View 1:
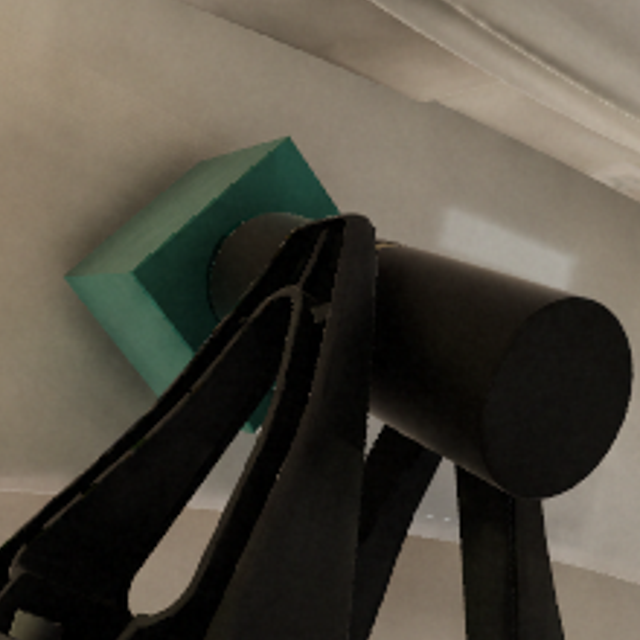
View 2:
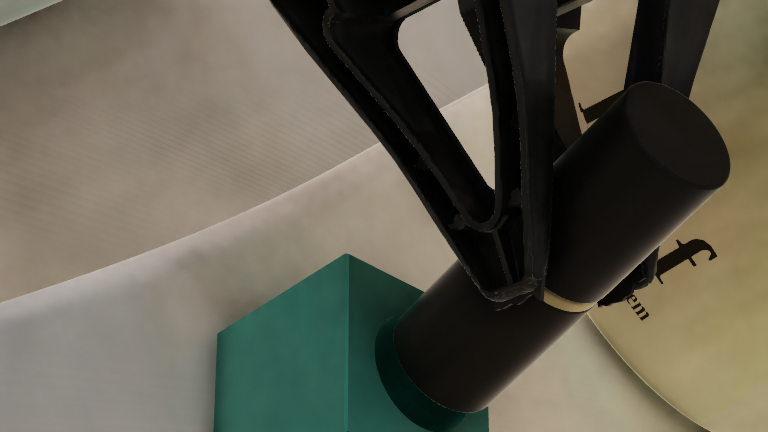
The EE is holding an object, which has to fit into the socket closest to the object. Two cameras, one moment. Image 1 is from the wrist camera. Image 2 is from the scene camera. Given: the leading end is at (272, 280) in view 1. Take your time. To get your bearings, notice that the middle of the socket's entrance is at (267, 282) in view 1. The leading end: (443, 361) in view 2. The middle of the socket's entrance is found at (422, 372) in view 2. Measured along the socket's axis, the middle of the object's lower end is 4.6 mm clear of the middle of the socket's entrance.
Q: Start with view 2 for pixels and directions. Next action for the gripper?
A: Swing the object's back end 11 degrees down in the image, pivoting on its leading end. Move the object 1.7 mm towards the camera. Then push it straight in.
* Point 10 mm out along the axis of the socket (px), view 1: (295, 282)
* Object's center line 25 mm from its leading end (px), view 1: (344, 310)
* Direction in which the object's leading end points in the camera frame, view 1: [-0.45, -0.26, 0.85]
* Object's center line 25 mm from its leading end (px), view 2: (518, 288)
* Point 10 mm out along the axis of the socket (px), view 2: (457, 352)
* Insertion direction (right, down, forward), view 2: [-0.67, 0.42, 0.61]
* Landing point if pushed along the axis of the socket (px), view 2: (427, 370)
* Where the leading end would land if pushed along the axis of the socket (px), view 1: (259, 280)
